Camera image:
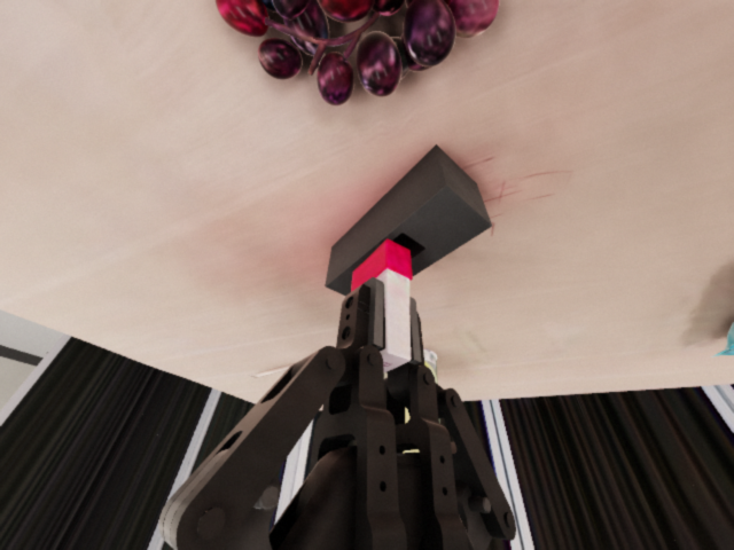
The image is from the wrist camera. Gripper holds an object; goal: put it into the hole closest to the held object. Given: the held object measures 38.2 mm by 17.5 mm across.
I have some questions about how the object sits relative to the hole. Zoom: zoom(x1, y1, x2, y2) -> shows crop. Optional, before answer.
zoom(320, 160, 470, 310)
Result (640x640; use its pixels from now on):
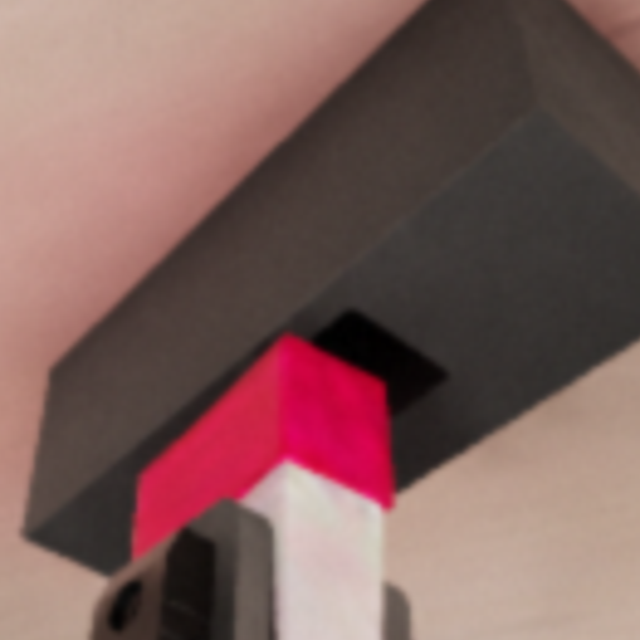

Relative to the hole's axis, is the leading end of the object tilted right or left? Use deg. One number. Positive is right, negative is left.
0

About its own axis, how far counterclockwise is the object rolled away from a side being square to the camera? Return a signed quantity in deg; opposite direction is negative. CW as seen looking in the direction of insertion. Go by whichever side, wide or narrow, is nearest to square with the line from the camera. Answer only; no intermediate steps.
-35

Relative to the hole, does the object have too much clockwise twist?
No.

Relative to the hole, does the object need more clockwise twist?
Yes.
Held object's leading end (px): [256, 432]
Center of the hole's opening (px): [302, 417]
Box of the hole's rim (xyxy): [165, 305, 453, 508]
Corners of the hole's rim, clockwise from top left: [165, 455], [351, 305], [453, 375], [262, 508]
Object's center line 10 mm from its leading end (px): [255, 487]
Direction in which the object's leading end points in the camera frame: [0.05, -0.79, 0.61]
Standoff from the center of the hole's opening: 3.1 mm
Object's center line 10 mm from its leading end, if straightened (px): [255, 486]
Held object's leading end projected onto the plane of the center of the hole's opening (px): [256, 417]
